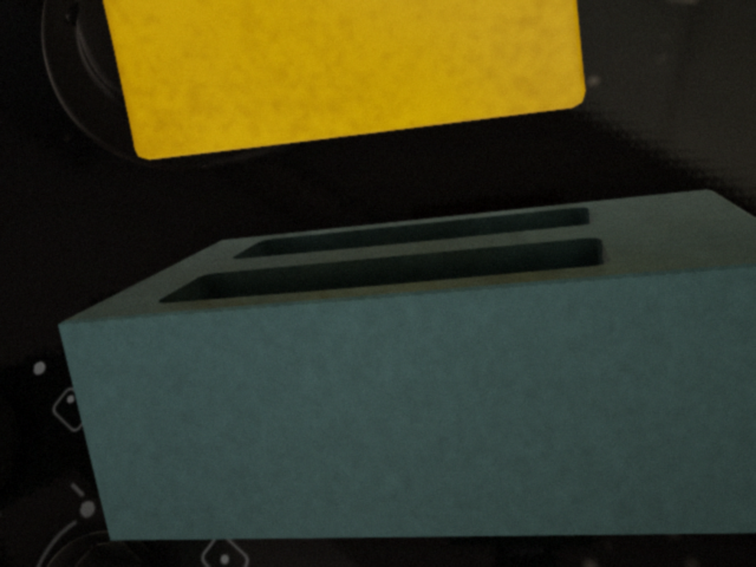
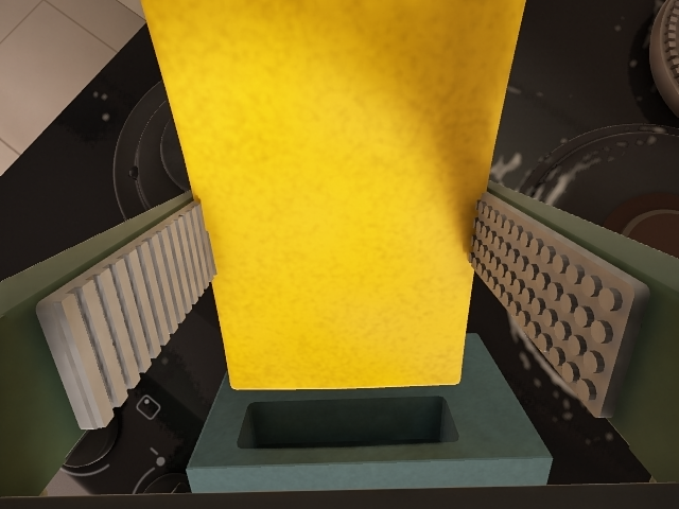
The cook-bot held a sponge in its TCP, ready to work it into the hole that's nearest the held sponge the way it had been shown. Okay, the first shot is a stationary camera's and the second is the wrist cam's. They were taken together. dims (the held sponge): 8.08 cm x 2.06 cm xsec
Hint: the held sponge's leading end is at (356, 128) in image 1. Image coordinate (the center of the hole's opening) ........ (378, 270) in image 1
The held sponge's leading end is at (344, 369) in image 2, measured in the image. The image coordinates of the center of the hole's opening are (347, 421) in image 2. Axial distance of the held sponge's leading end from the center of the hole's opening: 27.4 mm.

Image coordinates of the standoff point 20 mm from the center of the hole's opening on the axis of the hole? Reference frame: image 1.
(364, 167)

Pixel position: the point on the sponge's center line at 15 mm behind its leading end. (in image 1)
(342, 43)

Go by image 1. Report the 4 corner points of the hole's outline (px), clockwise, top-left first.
(150, 305), (203, 274), (600, 236), (612, 265)

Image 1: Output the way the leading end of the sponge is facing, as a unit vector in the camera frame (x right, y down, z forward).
[0.15, 0.93, 0.33]

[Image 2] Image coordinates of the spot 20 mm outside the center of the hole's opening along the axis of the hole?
(345, 381)

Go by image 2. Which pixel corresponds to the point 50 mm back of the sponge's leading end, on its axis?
(341, 249)

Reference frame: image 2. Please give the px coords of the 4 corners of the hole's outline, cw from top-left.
(248, 402), (444, 395), (462, 443), (234, 450)

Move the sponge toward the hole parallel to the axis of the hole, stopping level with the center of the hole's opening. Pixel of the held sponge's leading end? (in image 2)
(347, 425)

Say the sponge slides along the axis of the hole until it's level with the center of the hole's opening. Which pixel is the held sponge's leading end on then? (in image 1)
(376, 273)

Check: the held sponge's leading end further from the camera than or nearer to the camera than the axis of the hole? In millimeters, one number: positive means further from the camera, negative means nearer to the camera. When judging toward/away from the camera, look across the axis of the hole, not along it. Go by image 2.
-2

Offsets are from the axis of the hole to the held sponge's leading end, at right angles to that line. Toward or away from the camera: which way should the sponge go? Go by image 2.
Away from the camera

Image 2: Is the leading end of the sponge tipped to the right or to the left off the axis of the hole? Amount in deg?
0°

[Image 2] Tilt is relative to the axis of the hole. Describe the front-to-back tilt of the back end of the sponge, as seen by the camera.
Leaning toward the camera

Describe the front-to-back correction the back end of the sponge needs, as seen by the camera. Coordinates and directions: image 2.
Leaning away from the camera

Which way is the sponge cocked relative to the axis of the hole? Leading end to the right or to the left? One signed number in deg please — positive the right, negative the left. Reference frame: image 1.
1
